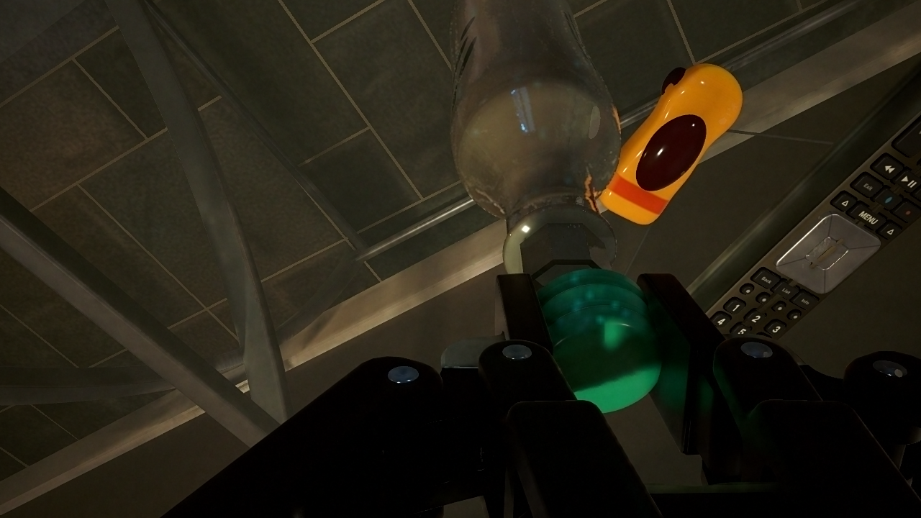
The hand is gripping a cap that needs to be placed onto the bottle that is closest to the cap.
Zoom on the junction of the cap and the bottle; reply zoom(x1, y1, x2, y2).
zoom(500, 230, 690, 420)
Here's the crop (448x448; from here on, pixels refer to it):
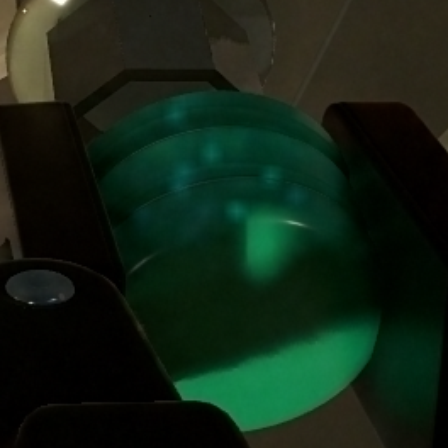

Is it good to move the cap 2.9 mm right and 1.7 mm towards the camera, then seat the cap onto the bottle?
No. That move goes the wrong way. Move the cap 2.9 mm left and 1.7 mm towards the camera. Then push it straight on.
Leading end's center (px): (203, 202)
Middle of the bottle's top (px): (160, 153)
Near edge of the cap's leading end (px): (180, 90)
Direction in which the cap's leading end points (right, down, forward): [-0.02, -0.58, 0.81]
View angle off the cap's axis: 41°
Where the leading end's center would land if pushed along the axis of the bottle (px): (194, 161)
